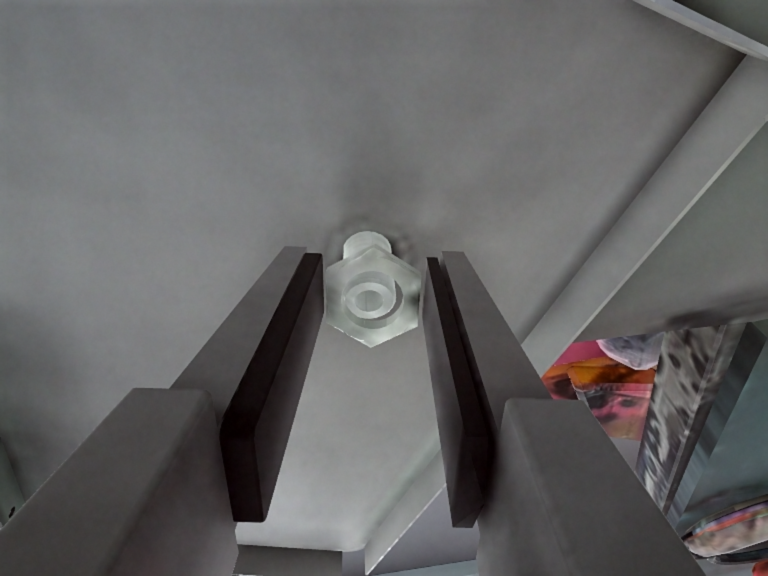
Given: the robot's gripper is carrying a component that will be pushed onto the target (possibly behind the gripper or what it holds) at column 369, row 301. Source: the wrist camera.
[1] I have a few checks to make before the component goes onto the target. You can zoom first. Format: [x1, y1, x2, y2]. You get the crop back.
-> [290, 230, 440, 380]
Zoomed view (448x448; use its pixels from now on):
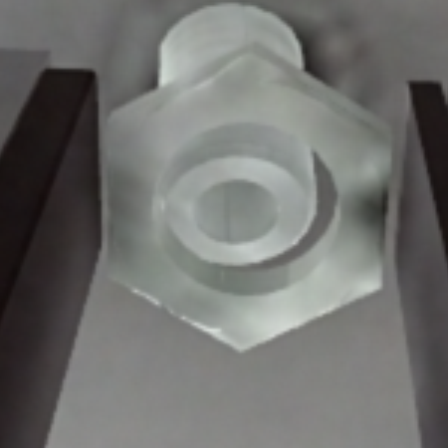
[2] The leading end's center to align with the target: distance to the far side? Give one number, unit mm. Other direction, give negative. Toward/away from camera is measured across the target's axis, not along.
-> 5
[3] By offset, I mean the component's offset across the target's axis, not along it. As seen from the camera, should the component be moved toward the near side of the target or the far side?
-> far
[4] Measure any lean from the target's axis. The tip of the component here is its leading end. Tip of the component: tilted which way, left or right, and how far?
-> 4° to the right
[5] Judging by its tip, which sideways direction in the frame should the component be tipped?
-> Left
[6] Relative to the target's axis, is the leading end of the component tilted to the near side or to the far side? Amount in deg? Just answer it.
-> Far side, 19 deg
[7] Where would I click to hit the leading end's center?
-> (248, 189)
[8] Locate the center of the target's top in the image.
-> (236, 212)
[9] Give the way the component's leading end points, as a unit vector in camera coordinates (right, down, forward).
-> [0.02, -0.35, 0.93]
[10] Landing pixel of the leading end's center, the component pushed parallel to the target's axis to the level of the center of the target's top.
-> (247, 158)
